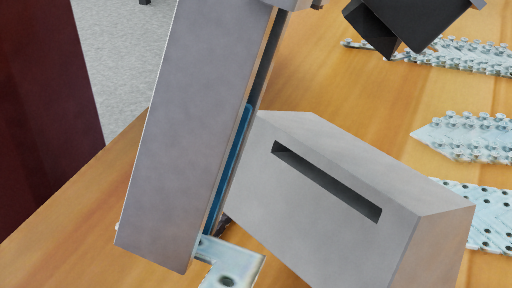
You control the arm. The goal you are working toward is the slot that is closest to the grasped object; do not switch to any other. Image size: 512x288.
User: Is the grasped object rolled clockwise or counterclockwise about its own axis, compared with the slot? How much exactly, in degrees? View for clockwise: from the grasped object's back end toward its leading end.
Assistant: 1° counterclockwise
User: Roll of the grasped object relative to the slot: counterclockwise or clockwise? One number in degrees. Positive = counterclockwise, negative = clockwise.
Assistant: 1
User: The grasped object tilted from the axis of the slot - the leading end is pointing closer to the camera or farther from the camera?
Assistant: Closer
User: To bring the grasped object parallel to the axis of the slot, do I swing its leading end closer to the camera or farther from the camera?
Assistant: Farther
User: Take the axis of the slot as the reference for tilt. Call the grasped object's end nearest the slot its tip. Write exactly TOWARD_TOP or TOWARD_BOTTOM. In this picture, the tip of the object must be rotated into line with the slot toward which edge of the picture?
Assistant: TOWARD_TOP
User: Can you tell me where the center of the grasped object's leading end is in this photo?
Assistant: [266, 258]
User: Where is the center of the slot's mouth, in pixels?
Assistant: [321, 178]
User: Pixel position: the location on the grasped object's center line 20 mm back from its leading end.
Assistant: [210, 263]
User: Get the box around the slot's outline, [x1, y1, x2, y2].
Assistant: [270, 139, 383, 224]
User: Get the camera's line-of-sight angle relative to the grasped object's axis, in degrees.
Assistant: 55
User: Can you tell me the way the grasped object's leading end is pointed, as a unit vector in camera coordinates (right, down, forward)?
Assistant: [0.83, 0.04, 0.56]
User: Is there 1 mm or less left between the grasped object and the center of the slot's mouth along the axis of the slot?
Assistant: No
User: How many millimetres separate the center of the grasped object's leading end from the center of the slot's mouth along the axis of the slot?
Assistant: 31 mm
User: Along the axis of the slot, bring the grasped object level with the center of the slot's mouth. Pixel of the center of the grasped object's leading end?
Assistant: [328, 243]
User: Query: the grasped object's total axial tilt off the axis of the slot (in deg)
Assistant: 11
